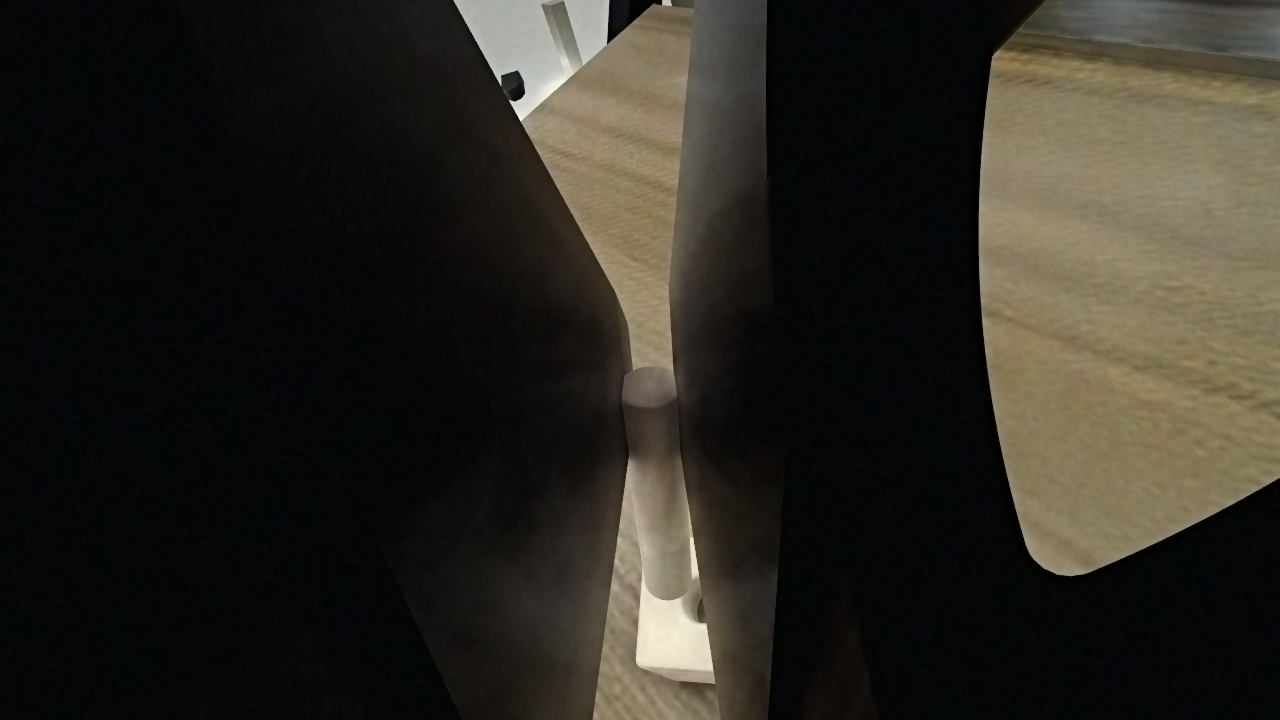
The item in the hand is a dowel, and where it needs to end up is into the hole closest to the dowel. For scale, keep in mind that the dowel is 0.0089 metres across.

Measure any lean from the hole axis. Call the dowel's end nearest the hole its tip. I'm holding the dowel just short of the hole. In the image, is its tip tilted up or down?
Down
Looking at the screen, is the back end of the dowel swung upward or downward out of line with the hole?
upward
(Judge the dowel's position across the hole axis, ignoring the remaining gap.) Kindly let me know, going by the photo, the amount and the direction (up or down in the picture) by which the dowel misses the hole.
Down, 1.9 mm
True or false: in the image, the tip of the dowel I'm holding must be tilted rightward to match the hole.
True
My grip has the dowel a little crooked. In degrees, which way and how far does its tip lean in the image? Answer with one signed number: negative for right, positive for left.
14°
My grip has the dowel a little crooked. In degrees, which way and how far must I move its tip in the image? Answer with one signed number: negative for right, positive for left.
-14°
